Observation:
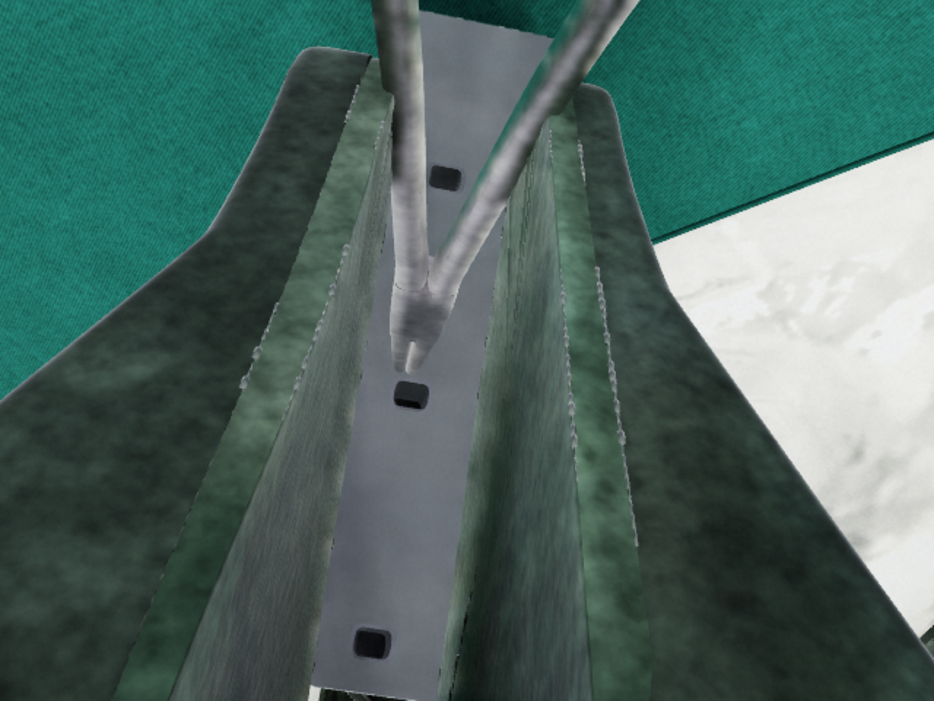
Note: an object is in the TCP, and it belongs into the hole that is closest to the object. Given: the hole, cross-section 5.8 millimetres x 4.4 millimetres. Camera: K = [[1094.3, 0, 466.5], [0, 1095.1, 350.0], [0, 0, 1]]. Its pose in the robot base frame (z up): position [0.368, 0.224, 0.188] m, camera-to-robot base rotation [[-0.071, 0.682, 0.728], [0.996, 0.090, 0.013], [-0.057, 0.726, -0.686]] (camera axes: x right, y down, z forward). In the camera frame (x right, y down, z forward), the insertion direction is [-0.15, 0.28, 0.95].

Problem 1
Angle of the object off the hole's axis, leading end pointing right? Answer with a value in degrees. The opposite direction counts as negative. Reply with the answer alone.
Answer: 1.6

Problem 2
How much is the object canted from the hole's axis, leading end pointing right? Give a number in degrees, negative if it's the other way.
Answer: 1.6

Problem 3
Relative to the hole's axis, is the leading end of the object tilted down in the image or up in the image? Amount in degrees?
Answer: 0.3° up

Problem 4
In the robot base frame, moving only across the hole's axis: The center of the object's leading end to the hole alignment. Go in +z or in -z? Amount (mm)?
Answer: 3.1 mm -z

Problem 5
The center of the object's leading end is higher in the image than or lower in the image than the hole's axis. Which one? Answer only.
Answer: lower

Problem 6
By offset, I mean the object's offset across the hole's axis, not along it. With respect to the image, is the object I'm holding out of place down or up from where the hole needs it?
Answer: down

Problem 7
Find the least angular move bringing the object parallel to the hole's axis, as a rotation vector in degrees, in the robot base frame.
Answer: [-1, 0, -1]

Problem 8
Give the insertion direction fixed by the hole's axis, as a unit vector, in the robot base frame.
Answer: [0.89, -0.11, -0.43]

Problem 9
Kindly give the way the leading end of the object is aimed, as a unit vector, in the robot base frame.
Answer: [0.89, -0.08, -0.44]
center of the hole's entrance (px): (411,395)
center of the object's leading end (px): (405,367)
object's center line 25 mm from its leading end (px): (419,312)
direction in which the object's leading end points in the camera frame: [-0.12, 0.28, 0.95]
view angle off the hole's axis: 15.4°
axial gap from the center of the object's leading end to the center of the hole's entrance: 27.1 mm
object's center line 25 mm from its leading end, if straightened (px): (425,311)
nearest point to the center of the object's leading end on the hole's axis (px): (430,348)
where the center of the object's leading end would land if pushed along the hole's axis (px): (389,411)
